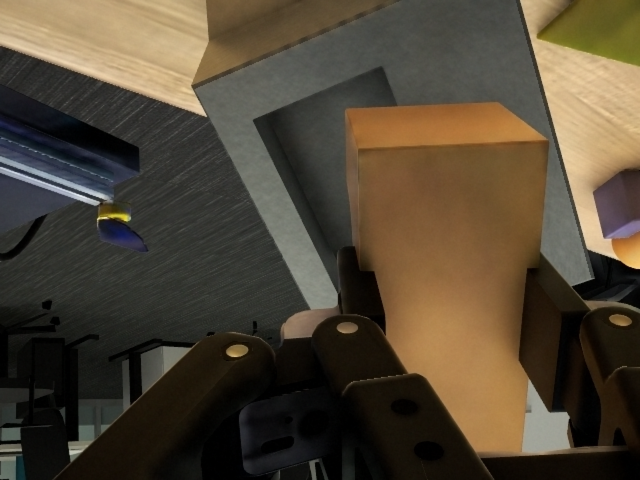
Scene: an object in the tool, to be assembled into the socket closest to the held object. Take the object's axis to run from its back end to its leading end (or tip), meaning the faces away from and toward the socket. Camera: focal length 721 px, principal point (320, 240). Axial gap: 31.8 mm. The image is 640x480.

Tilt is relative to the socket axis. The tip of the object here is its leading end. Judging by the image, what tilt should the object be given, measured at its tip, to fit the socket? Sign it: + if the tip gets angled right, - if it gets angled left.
3°

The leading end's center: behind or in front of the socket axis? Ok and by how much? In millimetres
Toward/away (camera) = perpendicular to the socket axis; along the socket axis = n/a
in front, 2 mm

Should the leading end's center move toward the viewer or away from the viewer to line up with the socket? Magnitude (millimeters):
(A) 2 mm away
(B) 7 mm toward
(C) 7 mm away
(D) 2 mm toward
A

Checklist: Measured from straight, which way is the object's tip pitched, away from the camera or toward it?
The tip is pitched 8° away from the camera.

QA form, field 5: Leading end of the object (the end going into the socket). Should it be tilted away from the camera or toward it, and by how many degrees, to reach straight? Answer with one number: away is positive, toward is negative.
-8°

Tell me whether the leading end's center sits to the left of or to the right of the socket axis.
right

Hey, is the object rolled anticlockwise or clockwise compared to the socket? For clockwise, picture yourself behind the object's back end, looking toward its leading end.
clockwise

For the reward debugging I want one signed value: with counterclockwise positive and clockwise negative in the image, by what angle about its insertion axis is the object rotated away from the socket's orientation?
-21°

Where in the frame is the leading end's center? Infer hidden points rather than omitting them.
(417, 246)

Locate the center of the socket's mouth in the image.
(365, 206)

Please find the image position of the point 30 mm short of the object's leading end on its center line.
(439, 299)

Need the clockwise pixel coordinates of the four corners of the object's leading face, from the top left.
(343, 107), (497, 100), (481, 366), (349, 372)

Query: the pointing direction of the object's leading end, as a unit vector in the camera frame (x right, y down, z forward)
[-0.04, -0.38, 0.92]

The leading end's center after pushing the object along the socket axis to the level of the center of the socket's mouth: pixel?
(403, 192)

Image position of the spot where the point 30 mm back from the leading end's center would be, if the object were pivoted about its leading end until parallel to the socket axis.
(436, 315)
